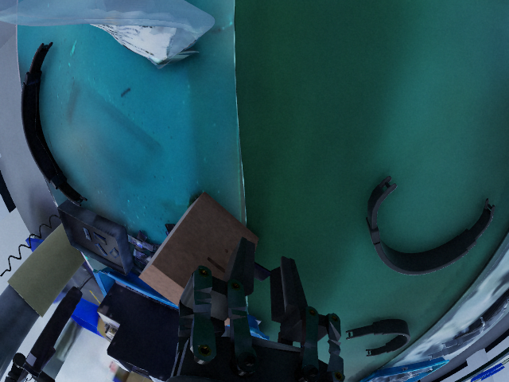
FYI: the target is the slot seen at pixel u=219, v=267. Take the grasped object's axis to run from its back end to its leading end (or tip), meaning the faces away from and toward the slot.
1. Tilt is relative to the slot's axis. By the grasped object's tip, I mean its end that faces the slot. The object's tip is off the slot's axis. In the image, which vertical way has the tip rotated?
Down
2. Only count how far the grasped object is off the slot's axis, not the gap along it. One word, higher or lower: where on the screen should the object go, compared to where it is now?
higher
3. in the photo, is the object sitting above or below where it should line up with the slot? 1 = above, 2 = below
2
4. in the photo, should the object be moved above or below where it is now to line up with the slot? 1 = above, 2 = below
1
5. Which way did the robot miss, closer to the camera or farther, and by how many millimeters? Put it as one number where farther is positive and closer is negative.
+9 mm
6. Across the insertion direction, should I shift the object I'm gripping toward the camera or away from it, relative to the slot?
I should shift it toward the camera.
